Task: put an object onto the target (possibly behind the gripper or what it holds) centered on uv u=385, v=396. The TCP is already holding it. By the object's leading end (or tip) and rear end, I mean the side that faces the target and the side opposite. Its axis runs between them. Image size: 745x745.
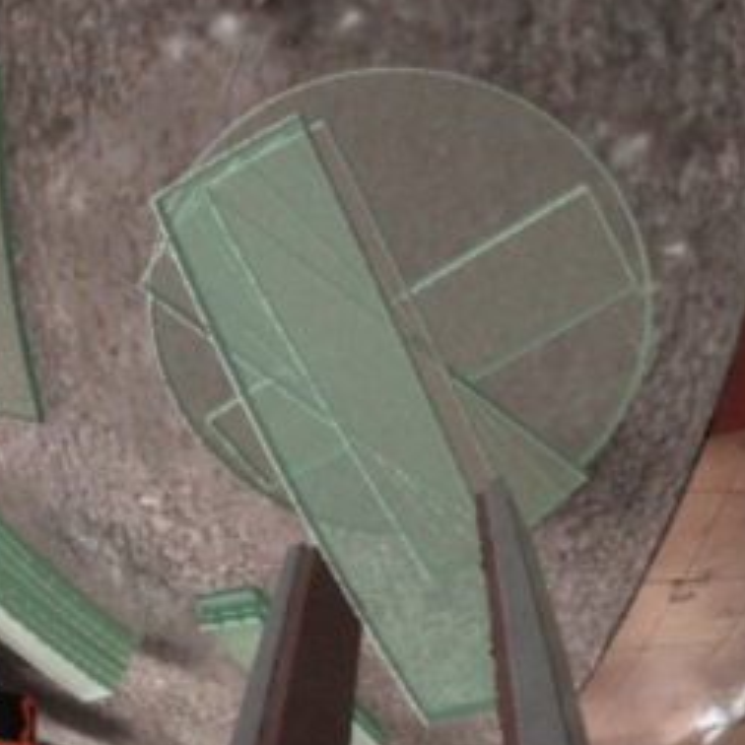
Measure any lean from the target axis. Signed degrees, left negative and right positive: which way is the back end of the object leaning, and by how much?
-6°
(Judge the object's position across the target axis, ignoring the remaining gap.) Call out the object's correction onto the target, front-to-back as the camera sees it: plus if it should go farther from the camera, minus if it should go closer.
+2 mm
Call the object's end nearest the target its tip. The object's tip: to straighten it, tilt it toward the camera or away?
Toward, by 12°.
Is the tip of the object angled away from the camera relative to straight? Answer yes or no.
yes
